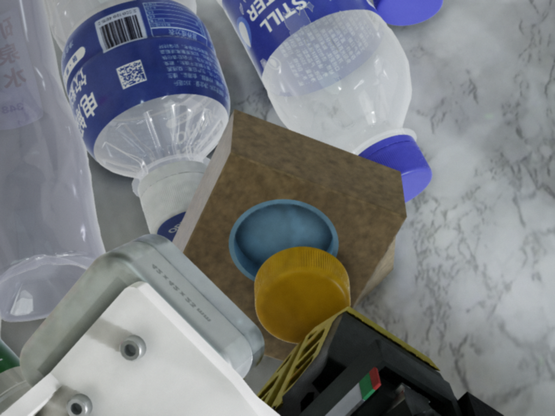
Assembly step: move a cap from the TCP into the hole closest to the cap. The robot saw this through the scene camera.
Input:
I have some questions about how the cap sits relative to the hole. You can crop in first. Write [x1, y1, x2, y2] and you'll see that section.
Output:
[170, 146, 440, 416]
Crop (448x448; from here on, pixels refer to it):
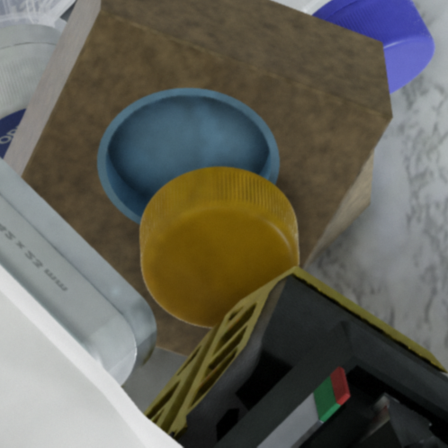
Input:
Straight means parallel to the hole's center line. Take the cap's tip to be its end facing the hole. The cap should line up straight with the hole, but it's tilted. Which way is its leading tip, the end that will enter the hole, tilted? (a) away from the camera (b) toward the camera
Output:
a
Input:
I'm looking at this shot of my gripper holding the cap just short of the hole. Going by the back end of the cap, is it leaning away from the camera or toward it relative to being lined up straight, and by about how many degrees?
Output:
Toward the camera, 3°
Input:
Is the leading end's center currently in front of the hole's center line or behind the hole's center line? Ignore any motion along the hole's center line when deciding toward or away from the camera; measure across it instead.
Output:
Behind
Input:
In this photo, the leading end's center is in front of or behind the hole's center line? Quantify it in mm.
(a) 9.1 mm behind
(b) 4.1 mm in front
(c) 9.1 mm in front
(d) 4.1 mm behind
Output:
d
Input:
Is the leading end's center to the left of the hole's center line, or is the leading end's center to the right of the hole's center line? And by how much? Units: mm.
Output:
5.9 mm right
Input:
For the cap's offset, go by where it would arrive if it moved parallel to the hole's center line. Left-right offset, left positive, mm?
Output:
-5.9 mm
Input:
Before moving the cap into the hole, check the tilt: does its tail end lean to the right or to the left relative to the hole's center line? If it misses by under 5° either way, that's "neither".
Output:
neither
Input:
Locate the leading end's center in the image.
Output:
[218, 232]
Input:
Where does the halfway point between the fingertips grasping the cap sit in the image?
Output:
[255, 319]
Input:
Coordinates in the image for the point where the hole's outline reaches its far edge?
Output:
[188, 229]
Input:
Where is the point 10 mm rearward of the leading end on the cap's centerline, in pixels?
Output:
[220, 262]
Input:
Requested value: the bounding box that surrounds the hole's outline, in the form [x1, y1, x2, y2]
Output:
[106, 95, 270, 229]
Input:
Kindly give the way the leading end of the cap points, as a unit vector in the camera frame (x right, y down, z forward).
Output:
[-0.01, -0.51, 0.86]
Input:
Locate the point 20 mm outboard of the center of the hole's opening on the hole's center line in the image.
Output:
[187, 225]
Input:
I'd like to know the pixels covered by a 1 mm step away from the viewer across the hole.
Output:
4.1
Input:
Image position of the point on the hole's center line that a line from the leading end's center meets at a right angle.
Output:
[187, 215]
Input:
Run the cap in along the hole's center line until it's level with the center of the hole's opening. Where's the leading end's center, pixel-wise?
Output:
[218, 180]
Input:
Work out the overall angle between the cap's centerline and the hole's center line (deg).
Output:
3
